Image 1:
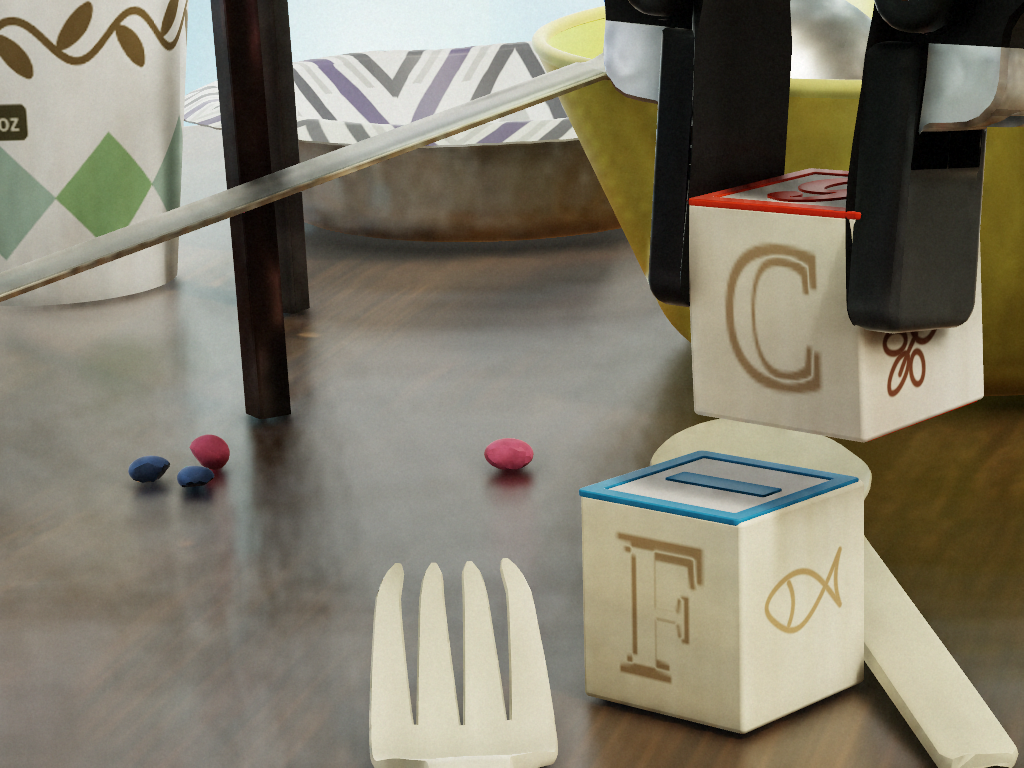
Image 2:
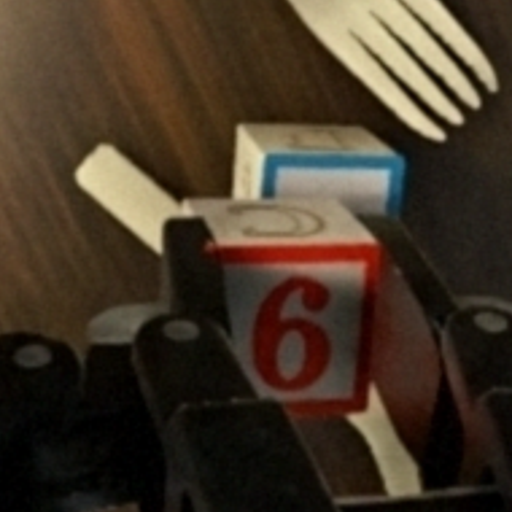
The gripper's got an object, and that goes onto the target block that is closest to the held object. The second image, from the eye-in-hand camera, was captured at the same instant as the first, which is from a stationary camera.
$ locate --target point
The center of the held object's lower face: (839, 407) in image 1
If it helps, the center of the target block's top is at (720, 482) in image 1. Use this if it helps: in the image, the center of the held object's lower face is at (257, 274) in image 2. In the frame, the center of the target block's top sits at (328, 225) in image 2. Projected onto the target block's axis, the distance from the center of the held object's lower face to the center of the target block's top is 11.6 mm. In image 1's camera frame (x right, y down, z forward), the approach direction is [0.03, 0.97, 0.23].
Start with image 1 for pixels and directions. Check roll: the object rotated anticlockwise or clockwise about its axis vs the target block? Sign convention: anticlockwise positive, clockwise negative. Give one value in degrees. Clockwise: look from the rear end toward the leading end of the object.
+1

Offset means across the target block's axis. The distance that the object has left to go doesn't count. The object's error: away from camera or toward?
Toward the camera.

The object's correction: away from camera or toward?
Away from the camera.

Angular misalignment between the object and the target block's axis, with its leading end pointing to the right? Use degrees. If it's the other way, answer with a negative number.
0

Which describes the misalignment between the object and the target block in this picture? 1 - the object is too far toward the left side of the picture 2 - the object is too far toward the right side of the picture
2

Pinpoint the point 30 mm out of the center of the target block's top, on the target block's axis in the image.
(716, 272)

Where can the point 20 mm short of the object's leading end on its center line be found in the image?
(838, 264)

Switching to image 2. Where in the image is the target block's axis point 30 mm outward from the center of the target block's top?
(368, 272)

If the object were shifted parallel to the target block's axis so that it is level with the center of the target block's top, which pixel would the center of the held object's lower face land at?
(247, 256)

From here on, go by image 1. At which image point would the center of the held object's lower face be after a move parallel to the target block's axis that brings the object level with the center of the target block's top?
(840, 489)

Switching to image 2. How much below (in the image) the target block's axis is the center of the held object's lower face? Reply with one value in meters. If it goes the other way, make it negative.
+0.0062

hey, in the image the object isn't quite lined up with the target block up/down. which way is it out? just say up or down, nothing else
down
